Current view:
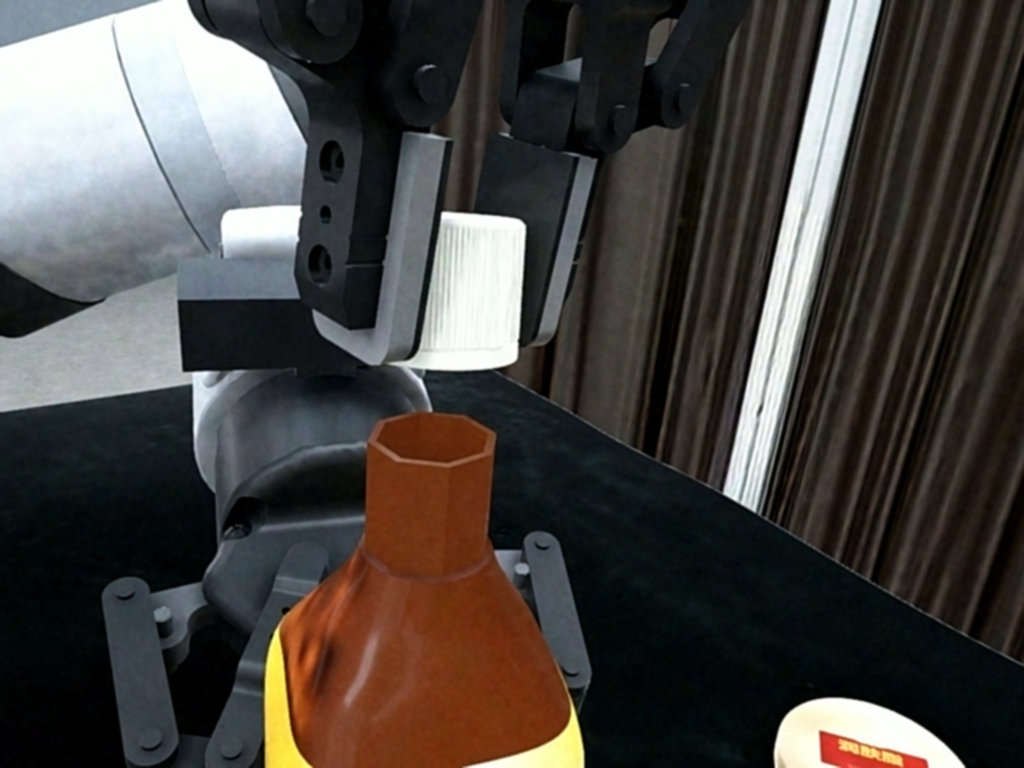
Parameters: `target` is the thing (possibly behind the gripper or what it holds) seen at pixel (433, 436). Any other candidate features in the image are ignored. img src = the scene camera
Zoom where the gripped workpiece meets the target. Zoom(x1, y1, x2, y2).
zoom(240, 130, 670, 560)
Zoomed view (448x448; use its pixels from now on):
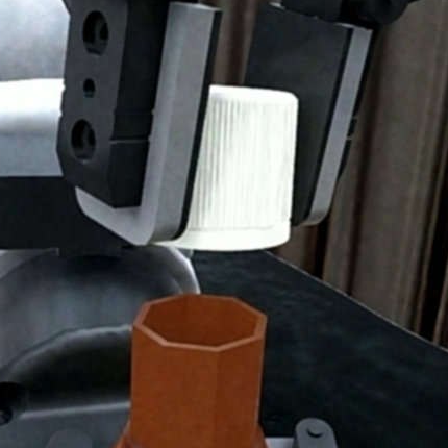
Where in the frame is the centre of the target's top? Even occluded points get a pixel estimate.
(201, 319)
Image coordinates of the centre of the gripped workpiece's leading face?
(207, 232)
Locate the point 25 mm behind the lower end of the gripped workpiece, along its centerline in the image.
(214, 90)
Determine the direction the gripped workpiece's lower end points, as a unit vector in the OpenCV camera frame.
[-0.07, 0.97, 0.23]
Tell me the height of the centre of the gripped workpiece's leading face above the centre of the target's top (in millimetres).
12 mm
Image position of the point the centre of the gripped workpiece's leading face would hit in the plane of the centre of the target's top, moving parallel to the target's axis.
(203, 293)
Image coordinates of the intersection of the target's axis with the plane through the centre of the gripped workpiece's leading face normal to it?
(205, 255)
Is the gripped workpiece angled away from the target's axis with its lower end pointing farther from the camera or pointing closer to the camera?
Closer
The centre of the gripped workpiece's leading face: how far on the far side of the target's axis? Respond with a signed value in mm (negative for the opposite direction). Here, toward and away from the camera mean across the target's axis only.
11
